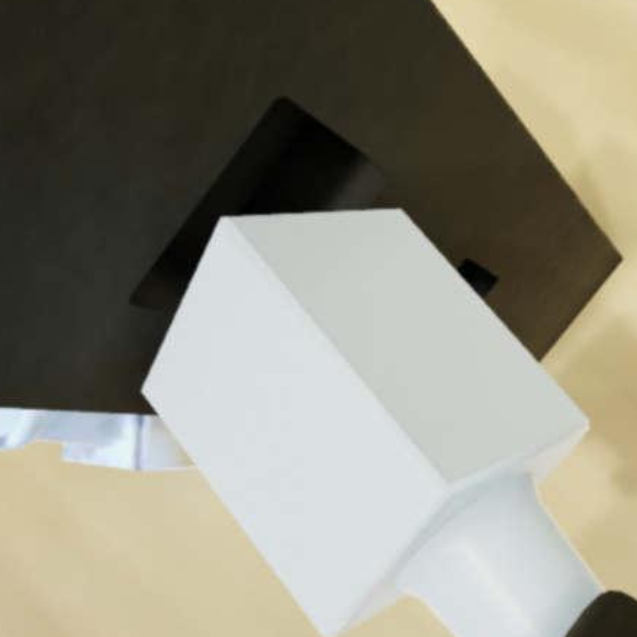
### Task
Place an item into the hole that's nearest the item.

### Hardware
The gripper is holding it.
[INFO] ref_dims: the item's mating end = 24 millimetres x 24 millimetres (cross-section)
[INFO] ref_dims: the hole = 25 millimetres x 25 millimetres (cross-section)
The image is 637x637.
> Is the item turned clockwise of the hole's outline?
No.

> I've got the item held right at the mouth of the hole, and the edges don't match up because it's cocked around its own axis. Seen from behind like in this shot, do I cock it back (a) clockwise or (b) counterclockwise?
a

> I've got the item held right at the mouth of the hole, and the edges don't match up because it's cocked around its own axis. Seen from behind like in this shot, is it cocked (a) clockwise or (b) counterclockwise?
b

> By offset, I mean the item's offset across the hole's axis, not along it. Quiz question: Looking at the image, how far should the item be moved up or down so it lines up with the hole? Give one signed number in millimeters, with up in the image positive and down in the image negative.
+5 mm

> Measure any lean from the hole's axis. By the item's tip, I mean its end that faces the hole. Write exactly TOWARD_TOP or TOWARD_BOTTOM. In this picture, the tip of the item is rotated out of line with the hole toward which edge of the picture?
TOWARD_TOP

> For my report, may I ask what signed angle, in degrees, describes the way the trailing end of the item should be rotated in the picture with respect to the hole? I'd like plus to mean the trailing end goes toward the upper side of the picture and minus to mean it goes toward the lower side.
+8°

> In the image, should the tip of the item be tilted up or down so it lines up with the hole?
down
